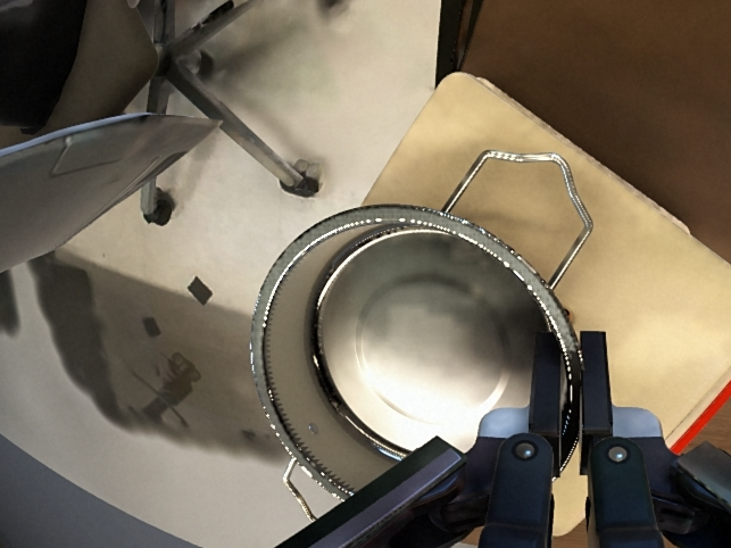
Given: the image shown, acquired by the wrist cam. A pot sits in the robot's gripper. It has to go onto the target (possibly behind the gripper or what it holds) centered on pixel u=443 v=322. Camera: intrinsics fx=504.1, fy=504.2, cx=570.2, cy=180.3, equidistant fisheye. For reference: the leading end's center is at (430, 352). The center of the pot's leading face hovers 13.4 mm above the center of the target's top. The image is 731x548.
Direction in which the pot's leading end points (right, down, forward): [-0.01, 0.01, 1.00]
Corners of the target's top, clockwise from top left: (453, 61), (679, 224), (450, 497), (259, 387)
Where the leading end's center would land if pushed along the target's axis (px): (436, 333)
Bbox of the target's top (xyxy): [259, 61, 679, 497]
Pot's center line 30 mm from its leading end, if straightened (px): (415, 404)
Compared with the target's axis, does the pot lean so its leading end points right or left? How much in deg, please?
Right, 9 degrees
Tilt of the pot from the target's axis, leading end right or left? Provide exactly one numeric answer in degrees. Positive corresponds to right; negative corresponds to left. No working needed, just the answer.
9
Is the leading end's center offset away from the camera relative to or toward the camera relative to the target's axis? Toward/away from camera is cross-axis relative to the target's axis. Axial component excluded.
Away
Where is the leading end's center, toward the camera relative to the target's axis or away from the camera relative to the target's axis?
Away
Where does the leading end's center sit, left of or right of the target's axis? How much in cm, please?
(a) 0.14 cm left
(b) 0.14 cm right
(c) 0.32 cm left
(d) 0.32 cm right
a
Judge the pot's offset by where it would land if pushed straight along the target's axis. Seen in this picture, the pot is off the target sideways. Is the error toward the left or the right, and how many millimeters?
Toward the left, 1.4 mm
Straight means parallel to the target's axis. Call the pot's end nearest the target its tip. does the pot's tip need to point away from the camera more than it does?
no
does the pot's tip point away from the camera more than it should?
yes
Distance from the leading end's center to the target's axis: 0.55 cm
